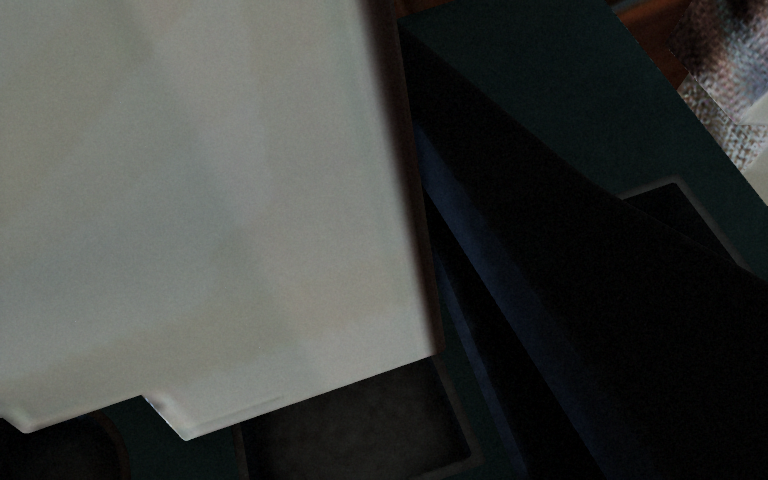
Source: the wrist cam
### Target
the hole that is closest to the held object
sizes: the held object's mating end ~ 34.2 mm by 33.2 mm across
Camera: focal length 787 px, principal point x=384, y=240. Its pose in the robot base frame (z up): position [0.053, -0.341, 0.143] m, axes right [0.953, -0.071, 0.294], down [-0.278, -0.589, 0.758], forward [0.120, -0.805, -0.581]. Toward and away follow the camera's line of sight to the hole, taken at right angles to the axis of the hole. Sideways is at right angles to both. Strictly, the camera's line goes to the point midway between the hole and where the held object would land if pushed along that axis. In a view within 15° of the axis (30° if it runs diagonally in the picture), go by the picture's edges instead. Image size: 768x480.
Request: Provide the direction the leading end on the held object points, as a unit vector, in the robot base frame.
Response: [0.07, -1.00, 0.00]
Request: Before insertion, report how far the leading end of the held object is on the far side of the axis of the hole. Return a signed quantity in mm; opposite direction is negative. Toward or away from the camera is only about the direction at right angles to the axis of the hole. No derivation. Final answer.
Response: 1.9
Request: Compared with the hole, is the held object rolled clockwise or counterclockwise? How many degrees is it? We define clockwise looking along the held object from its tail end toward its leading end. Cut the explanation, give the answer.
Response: 0°
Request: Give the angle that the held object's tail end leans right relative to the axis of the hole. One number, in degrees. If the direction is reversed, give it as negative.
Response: 0
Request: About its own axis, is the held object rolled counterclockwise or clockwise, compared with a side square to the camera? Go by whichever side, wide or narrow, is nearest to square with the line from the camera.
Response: clockwise
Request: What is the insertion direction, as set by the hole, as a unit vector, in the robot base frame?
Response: [0.07, -1.00, 0.00]
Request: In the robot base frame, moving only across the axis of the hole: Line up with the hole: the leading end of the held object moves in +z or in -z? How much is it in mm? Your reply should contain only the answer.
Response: +z, 1.8 mm
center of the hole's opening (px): x=336, y=392
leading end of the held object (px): x=287, y=288
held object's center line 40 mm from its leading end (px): x=185, y=63
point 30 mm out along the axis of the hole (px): x=293, y=300
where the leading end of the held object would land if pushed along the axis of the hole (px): x=331, y=384
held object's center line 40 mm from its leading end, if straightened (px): x=184, y=64
